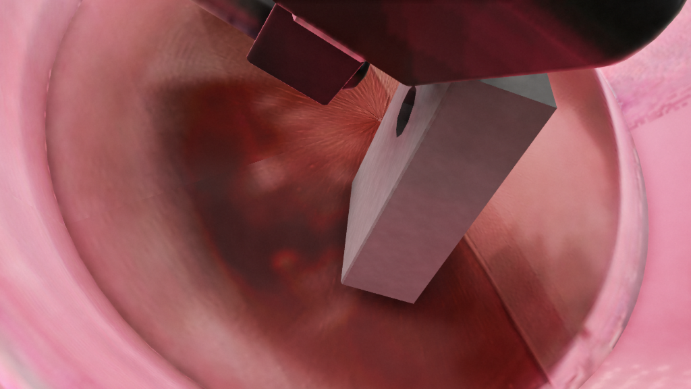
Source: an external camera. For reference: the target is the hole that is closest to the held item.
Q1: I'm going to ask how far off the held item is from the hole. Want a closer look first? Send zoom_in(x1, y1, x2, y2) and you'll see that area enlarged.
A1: zoom_in(170, 0, 480, 310)
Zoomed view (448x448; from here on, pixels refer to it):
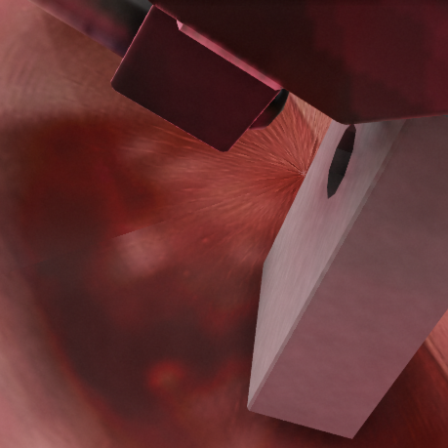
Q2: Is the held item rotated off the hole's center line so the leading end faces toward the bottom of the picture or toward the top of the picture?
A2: Down
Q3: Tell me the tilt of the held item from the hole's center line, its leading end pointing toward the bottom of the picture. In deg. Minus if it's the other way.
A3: 13
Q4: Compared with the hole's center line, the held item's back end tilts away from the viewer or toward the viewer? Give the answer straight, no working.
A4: Toward
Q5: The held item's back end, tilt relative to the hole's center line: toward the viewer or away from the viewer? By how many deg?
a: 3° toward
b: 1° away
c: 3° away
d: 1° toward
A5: a
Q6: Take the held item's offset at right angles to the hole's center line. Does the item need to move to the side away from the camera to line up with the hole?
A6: Yes
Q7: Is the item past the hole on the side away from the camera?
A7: No
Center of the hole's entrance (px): [340, 161]
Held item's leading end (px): [283, 109]
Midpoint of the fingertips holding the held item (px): [199, 70]
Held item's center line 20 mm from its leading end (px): [180, 45]
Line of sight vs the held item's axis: 80°
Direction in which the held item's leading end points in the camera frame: [0.85, 0.47, 0.24]
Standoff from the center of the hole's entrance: 13.4 mm
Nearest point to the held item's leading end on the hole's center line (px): [269, 137]
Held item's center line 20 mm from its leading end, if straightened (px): [169, 70]
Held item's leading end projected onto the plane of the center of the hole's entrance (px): [357, 134]
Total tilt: 13°
